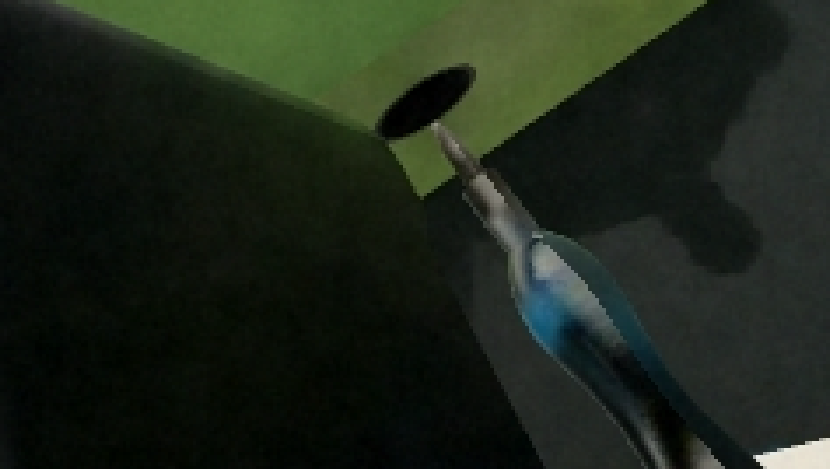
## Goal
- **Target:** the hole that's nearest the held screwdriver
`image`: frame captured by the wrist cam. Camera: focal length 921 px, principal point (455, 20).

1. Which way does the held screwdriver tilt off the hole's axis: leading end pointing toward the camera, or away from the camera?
Toward
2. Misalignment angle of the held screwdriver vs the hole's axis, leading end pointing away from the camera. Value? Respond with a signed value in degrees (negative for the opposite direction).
-5
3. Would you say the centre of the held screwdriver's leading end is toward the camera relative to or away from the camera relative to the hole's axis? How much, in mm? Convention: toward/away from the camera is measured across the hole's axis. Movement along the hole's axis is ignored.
2 mm away
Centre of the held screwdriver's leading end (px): (434, 123)
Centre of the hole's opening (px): (425, 104)
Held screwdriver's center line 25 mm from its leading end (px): (532, 253)
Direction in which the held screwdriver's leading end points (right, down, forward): [-0.59, -0.74, 0.31]
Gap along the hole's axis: 3 mm
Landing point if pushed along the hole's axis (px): (425, 110)
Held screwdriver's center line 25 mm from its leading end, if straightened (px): (526, 255)
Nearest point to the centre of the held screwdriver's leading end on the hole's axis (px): (434, 117)
